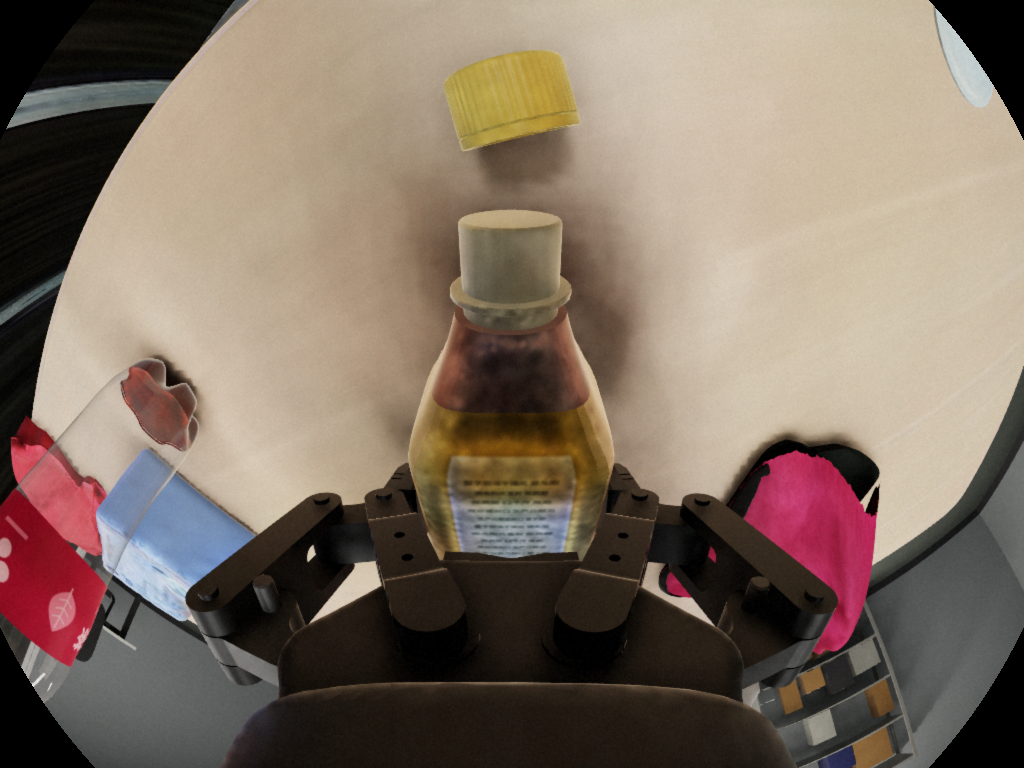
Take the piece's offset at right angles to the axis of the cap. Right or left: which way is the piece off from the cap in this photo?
It's off to the left.
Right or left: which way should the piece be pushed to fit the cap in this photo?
It should be pushed to the right.
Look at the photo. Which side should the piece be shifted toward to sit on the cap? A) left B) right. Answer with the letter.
B
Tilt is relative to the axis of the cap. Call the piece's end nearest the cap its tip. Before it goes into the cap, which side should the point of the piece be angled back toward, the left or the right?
It should be angled back toward the left.
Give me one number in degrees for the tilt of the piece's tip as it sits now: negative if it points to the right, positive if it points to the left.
-14°
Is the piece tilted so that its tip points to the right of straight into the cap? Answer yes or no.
yes
